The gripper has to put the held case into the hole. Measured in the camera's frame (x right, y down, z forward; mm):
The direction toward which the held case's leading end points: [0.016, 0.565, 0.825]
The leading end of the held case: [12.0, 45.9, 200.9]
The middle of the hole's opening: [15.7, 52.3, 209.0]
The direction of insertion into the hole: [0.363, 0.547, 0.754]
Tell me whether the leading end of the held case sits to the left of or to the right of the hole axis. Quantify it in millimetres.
0.3 mm right

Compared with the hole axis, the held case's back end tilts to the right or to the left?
right

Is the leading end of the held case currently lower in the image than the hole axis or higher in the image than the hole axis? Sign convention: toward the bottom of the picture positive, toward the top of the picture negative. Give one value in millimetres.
-0.4
